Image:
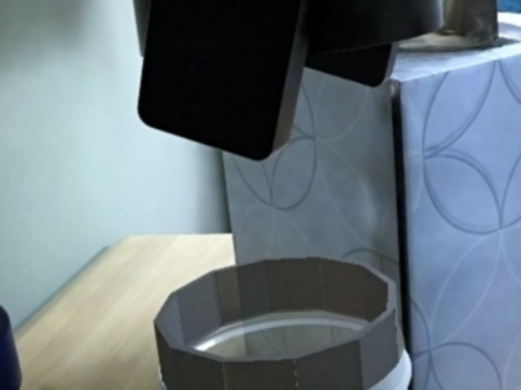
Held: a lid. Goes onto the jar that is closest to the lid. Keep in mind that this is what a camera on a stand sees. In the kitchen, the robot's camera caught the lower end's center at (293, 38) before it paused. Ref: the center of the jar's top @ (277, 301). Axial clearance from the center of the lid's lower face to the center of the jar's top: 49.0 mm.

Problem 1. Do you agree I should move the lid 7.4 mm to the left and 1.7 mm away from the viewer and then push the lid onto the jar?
Yes. It's already straight, so go ahead.

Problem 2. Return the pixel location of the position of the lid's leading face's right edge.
(440, 23)

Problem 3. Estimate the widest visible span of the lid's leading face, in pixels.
303

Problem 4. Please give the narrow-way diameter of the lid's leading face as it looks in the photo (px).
34

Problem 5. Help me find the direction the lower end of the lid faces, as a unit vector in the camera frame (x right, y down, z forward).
[0.09, 0.97, 0.23]

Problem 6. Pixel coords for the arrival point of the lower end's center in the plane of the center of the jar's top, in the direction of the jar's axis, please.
(317, 300)
